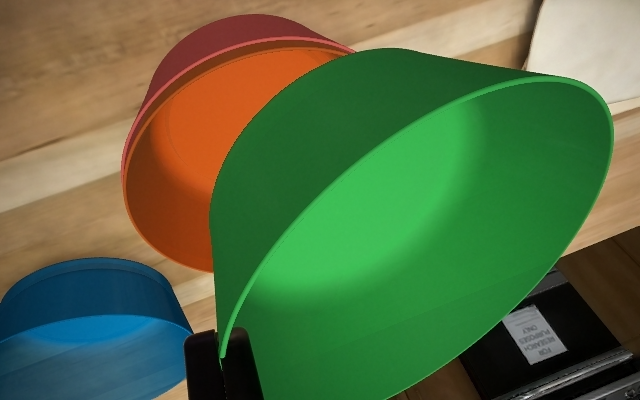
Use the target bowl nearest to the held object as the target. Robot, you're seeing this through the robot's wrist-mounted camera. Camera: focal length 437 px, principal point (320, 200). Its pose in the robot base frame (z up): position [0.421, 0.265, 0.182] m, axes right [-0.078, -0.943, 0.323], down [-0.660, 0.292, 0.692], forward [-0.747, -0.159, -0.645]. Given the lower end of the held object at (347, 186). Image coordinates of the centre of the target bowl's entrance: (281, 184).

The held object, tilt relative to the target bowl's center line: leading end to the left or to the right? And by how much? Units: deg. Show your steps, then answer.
Leading end at (347, 186)
30 mm back along its center line: (398, 245)
If it were straight, that would be at (384, 254)
The difference has a component of 17.2 px to the right
At about 3.38 px/mm, that's 17.2 / 3.38 = 5.1 mm
Its tail end leans asin(5.1 / 30) = 10° that way, so its leading end points to the left
Answer: Left, 10°

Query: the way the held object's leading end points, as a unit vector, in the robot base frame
[-0.06, 0.16, -0.99]

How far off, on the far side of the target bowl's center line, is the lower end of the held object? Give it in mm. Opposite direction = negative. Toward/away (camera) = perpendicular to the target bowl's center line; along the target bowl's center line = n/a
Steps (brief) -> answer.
Leading end at (347, 186), target bowl at (281, 184)
Gap along the axis ≈ 29.8 mm
Pushed straight in, it lands at (319, 134)
Its miss has a component of 29.7 px nearer to the camera
Scale that way ≈ 1.81 px/mm
Offset = 29.7 / 1.81 = 16.4 mm
Answer: -16.4

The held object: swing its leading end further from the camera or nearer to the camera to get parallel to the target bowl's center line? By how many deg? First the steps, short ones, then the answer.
Leading end at (347, 186)
30 mm back along its center line: (398, 245)
If it were straight, that would be at (384, 254)
The difference has a component of 1.3 px nearer to the camera
At about 1.76 px/mm, that's 1.3 / 1.76 = 0.7 mm
Its tail end leans asin(0.7 / 30) = 1° that way, so its leading end points further from the camera
Answer: Nearer, 1°

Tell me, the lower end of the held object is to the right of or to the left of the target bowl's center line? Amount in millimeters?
Right, 21.9 mm

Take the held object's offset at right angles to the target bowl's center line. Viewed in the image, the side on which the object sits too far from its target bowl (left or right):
Right

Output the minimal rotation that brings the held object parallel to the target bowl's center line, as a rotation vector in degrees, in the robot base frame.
[-9, -3, 0]

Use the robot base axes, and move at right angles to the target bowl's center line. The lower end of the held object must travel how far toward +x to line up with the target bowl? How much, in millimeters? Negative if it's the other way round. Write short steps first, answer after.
Move to the right ≈ -21.9 mm, along [0.20, -0.98, 0.00]
Move further from the camera ≈ 16.4 mm, along [-0.98, -0.20, 0.00]
x: -21.9 × 0.2 + 16.4 × -0.98 = -20.5 mm
Answer: -20.5

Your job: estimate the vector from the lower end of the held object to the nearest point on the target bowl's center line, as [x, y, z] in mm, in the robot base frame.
[-20.5, 18.1, 0.0]

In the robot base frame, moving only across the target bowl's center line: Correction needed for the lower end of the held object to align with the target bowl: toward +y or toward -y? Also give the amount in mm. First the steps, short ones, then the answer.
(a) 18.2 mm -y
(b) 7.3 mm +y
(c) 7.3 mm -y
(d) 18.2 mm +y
Move to the right ≈ -21.9 mm, along [0.20, -0.98, 0.00]
Move further from the camera ≈ 16.4 mm, along [-0.98, -0.20, 0.00]
y: -21.9 × -0.98 + 16.4 × -0.2 = 18.2 mm
Answer: d

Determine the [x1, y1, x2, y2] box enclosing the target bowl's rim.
[127, 50, 409, 272]

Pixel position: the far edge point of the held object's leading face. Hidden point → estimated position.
(373, 257)

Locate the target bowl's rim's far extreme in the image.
(319, 254)

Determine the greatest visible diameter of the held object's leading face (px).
290 px

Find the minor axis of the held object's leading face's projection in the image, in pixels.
191 px

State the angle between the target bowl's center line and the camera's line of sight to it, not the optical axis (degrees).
46°

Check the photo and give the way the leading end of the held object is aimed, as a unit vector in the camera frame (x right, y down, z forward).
[-0.47, -0.60, 0.65]
